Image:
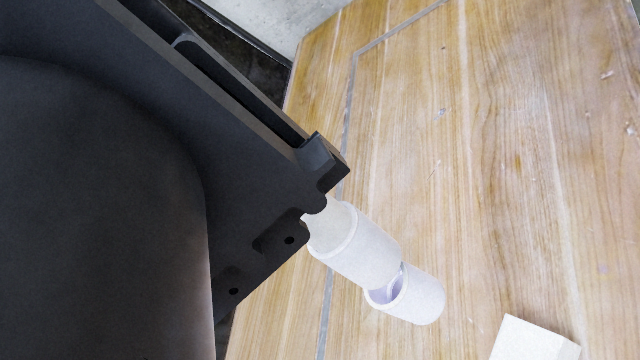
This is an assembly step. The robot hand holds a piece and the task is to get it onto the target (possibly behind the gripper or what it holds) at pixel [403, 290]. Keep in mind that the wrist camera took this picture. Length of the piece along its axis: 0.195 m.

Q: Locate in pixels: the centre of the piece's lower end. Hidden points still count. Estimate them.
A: (377, 262)

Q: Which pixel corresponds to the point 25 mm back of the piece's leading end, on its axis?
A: (351, 243)

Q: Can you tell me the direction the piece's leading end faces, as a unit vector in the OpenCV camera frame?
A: [0.64, 0.52, 0.57]

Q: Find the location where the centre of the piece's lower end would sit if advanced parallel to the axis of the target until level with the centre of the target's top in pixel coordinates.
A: (414, 280)

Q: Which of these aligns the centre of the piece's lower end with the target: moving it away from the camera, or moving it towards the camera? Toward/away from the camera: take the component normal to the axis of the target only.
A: away

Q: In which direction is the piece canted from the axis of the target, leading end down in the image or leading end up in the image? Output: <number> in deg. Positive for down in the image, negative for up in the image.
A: +7

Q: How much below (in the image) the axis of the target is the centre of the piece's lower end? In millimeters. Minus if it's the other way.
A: -9

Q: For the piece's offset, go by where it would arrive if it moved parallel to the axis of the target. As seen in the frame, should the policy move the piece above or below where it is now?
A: Below

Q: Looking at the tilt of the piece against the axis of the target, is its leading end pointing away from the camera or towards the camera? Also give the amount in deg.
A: 1° away

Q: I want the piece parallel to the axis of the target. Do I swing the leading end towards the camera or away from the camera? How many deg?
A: 1° towards
